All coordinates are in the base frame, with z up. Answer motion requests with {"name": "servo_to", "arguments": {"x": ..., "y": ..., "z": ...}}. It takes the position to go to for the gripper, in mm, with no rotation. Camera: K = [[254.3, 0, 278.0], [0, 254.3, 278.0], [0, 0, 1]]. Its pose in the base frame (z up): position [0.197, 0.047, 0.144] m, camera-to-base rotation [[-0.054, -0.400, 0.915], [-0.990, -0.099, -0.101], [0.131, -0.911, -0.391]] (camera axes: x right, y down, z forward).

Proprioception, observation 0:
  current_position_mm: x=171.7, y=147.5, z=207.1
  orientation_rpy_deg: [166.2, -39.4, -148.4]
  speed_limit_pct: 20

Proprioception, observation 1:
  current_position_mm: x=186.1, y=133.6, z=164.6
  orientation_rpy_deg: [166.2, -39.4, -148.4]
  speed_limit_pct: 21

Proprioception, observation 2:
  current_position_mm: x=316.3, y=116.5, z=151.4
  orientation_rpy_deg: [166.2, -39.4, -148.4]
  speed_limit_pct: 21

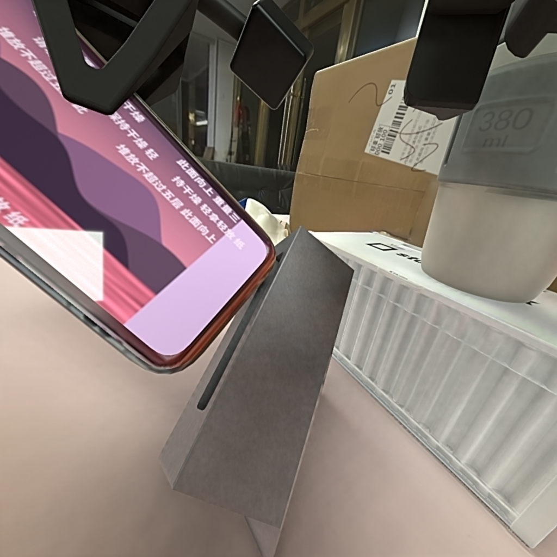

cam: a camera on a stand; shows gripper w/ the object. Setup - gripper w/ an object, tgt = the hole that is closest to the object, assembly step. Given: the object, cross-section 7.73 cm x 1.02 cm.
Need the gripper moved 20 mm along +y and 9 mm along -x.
{"name": "servo_to", "arguments": {"x": 307.3, "y": 136.5, "z": 151.4}}
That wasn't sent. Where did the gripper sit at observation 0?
x=171.7, y=147.5, z=207.1
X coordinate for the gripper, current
316.3 mm
